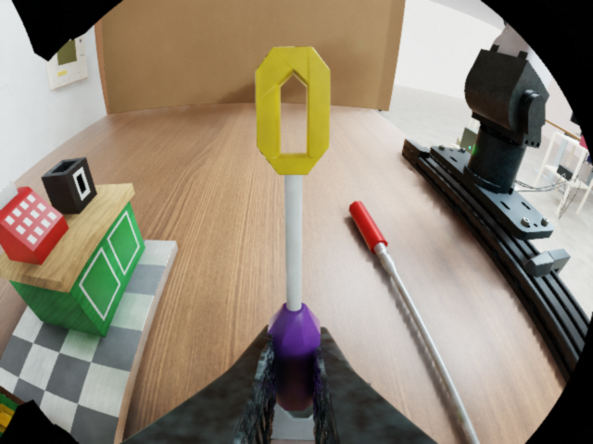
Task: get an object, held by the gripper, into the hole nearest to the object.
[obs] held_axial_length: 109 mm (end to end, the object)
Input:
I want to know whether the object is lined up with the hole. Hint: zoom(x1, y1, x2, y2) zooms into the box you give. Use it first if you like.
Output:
zoom(200, 254, 390, 444)
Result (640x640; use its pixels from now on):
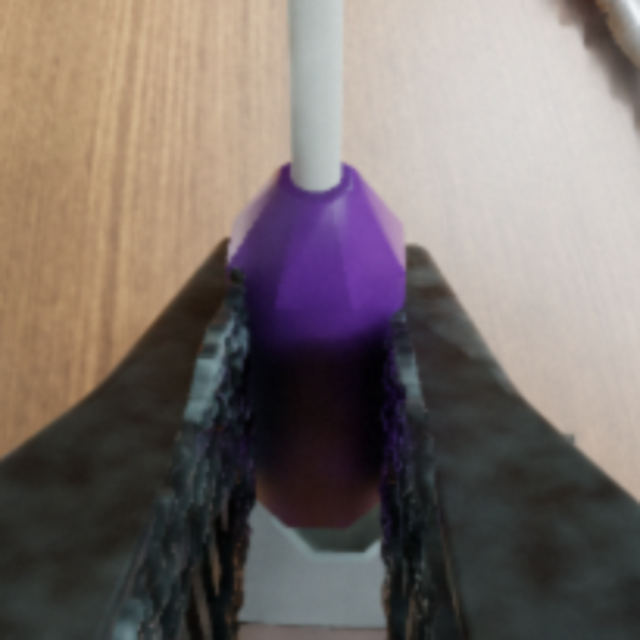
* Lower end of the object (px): (318, 481)
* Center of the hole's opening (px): (340, 500)
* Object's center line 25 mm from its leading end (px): (317, 344)
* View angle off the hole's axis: 16°
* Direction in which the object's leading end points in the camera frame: [0.00, 0.93, 0.36]
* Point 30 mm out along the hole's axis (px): (357, 434)
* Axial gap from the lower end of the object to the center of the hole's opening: 31.5 mm
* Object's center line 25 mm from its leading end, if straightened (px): (331, 404)
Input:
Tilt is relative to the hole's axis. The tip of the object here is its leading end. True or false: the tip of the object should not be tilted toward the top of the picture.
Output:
False
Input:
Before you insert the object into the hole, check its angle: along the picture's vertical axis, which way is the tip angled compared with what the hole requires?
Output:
Down
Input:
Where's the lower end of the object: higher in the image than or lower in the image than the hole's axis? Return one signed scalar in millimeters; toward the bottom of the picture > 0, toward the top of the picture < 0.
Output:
6.6
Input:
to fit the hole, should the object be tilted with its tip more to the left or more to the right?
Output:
left
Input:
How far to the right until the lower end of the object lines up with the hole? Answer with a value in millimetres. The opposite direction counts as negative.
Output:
4.5
